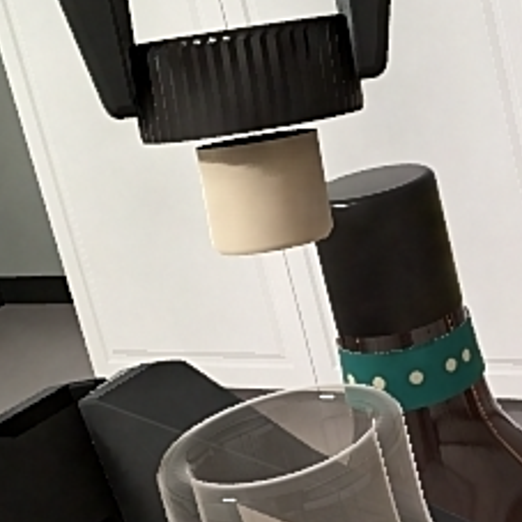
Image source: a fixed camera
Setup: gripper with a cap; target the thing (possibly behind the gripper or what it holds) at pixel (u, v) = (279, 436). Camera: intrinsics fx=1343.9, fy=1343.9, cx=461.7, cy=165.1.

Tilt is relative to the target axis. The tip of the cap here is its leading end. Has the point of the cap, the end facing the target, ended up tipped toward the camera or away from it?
Toward the camera
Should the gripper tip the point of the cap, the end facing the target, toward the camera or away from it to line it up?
Away from it
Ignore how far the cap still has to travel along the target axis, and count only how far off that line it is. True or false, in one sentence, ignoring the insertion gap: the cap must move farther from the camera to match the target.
False, it must not move farther from the camera.
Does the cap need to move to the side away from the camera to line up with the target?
No
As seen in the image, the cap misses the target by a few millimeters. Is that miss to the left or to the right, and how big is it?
To the right, 5 mm
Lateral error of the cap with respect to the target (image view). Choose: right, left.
Right
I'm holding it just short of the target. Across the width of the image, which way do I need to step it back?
To the left.
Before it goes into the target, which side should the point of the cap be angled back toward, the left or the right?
It should be angled back toward the right.
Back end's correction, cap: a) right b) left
b
